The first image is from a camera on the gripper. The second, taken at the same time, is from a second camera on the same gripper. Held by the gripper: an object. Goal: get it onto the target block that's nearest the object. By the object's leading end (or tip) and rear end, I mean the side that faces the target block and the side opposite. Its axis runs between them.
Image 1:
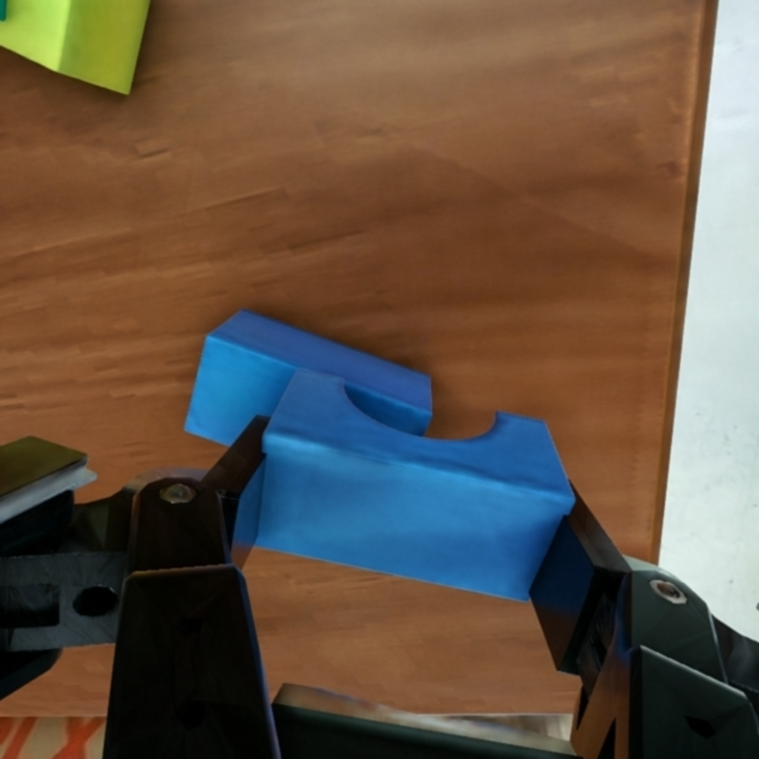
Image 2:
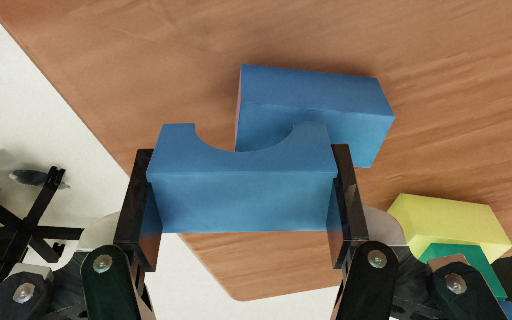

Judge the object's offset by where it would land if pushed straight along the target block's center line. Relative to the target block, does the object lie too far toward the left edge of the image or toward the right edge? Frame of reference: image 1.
It lies too far toward the right edge.
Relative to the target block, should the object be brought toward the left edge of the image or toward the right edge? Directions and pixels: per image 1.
It should be brought toward the left edge.
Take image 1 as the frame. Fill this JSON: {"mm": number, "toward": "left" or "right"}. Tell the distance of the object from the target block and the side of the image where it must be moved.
{"mm": 26.8, "toward": "left"}
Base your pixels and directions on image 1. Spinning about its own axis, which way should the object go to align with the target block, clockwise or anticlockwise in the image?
It should go clockwise.
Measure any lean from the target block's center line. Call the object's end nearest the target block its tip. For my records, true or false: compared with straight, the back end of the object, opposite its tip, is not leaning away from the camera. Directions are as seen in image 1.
False
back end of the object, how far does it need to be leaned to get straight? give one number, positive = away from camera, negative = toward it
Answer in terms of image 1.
-5°
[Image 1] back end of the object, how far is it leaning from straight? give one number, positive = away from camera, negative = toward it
+5°
